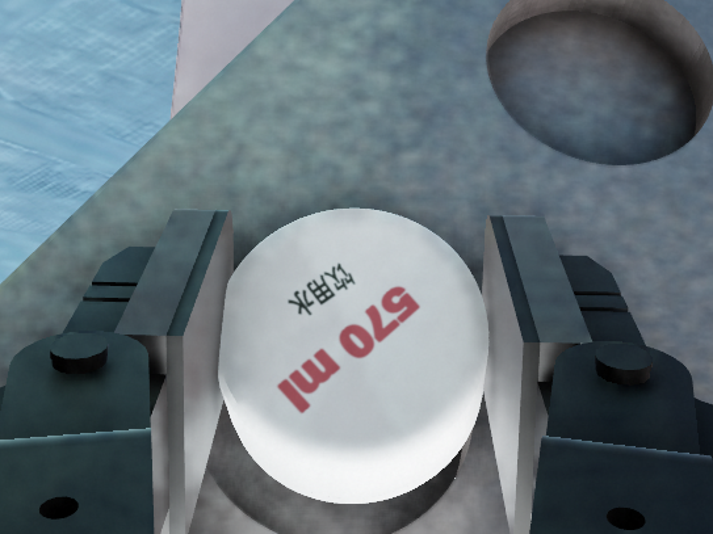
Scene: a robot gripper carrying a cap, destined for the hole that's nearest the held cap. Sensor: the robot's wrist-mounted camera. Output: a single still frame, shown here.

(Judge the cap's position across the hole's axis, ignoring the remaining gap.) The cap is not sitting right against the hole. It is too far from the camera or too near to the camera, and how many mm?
Too far from the camera, by 1.2 mm.
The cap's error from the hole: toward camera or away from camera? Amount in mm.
Away from camera, 1.2 mm.
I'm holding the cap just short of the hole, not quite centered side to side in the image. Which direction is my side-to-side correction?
Leftward.
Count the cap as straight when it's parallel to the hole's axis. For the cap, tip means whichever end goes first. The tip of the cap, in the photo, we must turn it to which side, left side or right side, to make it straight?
left
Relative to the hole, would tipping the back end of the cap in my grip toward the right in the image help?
Yes
